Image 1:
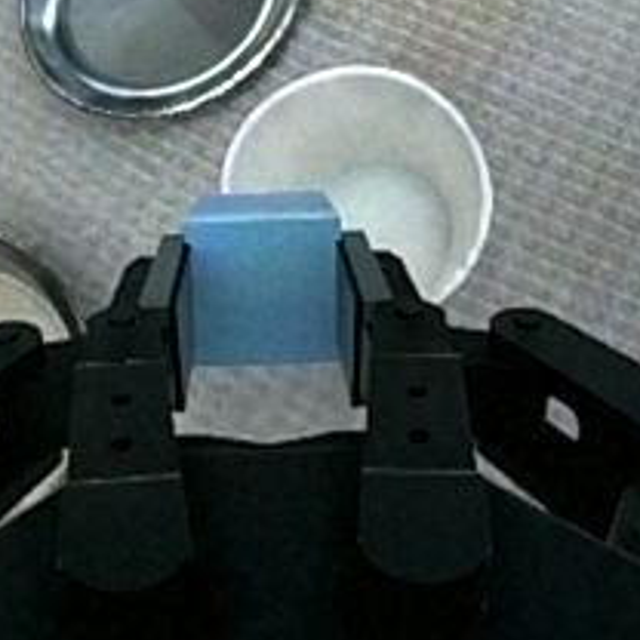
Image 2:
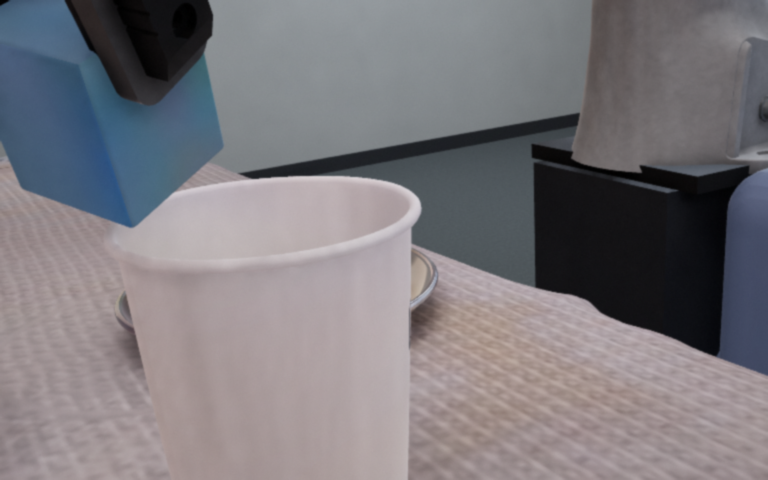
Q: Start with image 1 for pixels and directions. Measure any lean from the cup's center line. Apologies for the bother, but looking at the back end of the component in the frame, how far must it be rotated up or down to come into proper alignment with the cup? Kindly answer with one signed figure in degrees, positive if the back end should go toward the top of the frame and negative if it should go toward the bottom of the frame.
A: +21.3°
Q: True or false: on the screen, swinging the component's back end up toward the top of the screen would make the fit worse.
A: False
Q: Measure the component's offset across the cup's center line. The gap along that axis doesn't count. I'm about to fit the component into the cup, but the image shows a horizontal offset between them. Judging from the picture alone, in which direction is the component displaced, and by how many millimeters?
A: Left, 21.8 mm.
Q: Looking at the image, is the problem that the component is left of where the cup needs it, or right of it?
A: It's left of it.
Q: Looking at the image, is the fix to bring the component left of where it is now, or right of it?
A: The fix is to bring it right.
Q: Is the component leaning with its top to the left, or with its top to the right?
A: Top to the right
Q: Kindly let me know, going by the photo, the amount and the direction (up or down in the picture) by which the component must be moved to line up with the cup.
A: Up, 17.6 mm
